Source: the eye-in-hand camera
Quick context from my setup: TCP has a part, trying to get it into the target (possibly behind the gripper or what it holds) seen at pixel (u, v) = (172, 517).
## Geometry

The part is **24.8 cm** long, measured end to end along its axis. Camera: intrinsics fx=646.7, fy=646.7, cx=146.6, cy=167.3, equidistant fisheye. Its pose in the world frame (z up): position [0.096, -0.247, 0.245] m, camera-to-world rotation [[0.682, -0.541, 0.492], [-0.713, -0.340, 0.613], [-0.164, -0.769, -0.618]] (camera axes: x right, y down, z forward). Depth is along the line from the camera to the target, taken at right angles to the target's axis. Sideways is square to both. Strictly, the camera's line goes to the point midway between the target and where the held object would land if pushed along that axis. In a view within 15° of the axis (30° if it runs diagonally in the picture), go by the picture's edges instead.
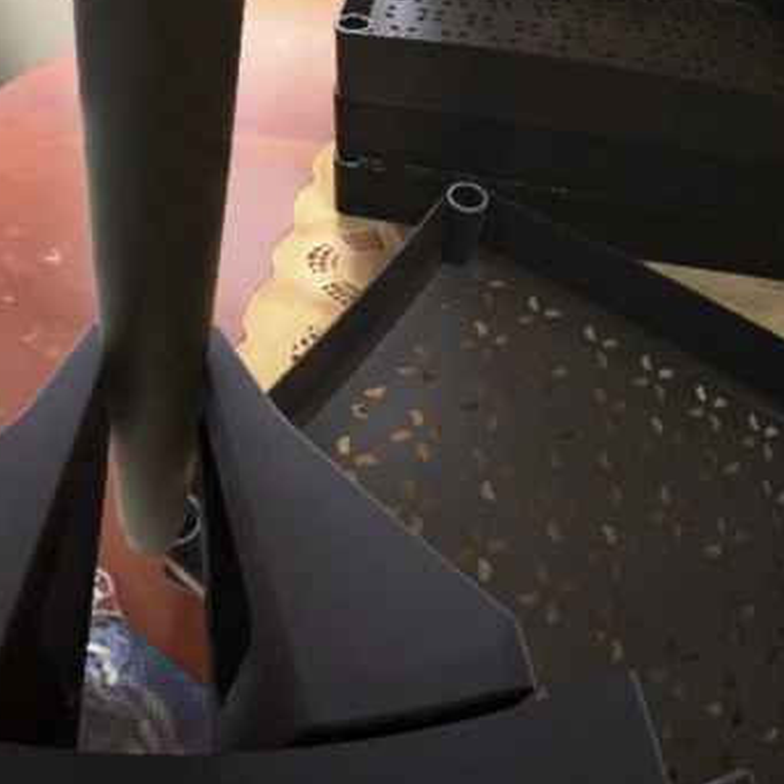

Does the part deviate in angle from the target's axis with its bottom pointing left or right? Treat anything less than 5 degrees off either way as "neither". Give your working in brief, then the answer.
Bottom at (151, 535)
50 mm back along its center line: (153, 461)
If it were straight, that would be at (113, 461)
The difference has a component of 35.8 px right
At about 4.8 px/mm, that's 35.8 / 4.8 = 7.5 mm
Its upper end leans asin(7.5 / 50) = 9° that way, so its bottom points left
=> left

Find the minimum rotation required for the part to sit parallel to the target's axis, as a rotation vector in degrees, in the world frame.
[-7, -6, 0]

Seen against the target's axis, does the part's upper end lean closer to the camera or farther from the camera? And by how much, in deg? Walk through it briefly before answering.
If it were straight, the part would be seen about 21° from end-on
It's seen about 18° from end-on
Its upper end leans 21 - 18 = 3° closer to the camera, so its bottom points farther from the camera
=> closer, 3 degrees

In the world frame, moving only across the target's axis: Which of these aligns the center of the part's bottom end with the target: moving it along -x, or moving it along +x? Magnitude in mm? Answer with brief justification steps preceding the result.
Move right ≈ 7.4 mm, along [0.91, -0.42, 0.00]
Move farther from the camera ≈ 5.2 mm, along [0.42, 0.91, 0.00]
x: 7.4 × 0.91 + 5.2 × 0.42 = 8.9 mm
=> +x, 8.9 mm

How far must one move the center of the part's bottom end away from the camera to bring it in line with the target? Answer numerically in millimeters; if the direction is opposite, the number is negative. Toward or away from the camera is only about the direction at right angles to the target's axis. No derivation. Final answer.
5.2

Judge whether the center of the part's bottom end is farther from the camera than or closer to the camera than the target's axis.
closer

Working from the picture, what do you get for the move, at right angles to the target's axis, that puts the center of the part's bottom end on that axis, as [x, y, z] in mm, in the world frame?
[8.9, 1.7, 0.0]
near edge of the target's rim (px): (182, 537)
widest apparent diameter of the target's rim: 49 px
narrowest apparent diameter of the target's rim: 43 px
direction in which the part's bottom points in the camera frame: [0.00, 0.77, 0.63]
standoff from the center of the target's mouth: 7.3 mm
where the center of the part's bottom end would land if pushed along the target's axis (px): (156, 542)
